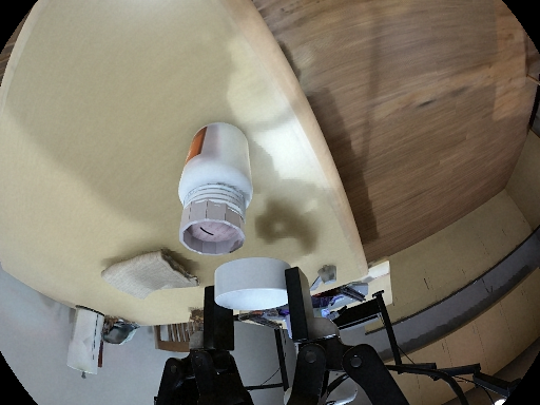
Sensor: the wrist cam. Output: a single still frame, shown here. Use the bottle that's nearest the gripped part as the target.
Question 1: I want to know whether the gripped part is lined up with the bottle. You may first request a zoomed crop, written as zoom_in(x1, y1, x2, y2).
zoom_in(140, 120, 350, 330)
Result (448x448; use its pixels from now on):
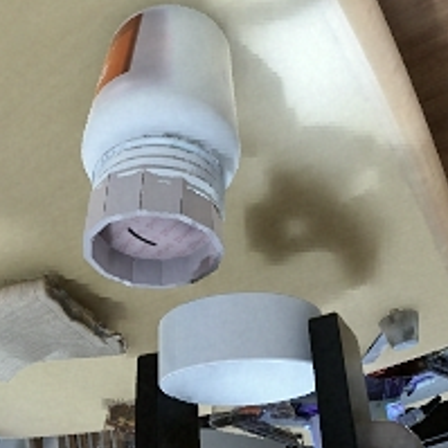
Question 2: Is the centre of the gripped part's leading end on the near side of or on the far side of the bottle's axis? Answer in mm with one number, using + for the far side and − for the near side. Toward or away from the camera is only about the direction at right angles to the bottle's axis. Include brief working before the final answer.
Leading end at x=241, y=328, bottle at x=152, y=255
Gap along the axis ≈ 16.9 mm
Pushed straight on, it lands at x=236, y=275
Its miss has a component of 21.2 px to the far side
Scale that way ≈ 1.88 px/mm
Offset = 21.2 / 1.88 = 11.3 mm
So: 11.3
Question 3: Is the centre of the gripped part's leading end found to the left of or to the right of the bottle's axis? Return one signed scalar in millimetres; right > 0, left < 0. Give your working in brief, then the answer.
Leading end at x=241, y=328, bottle at x=152, y=255
Gap along the axis ≈ 16.9 mm
Pushed straight on, it lands at x=236, y=275
Its miss has a component of 83.0 px right
Scale that way ≈ 3.61 px/mm
Offset = 83.0 / 3.61 = 23.0 mm
So: 23.0
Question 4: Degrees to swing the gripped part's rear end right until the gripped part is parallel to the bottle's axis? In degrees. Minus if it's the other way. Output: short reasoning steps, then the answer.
Leading end at x=241, y=328
10 mm back along its center line: x=244, y=363
If it were straight, that would be at x=245, y=362
The difference has a component of 0.9 px left
At about 3.84 px/mm, that's 0.9 / 3.84 = 0.2 mm
Its rear end leans asin(0.2 / 10) = 1° that way, so its leading end points right
So: 1
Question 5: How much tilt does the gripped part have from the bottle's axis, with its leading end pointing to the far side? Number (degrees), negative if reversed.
-1
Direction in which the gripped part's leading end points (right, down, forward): [-0.10, -0.74, 0.66]
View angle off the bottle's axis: 57 degrees
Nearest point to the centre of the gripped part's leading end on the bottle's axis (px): x=151, y=312
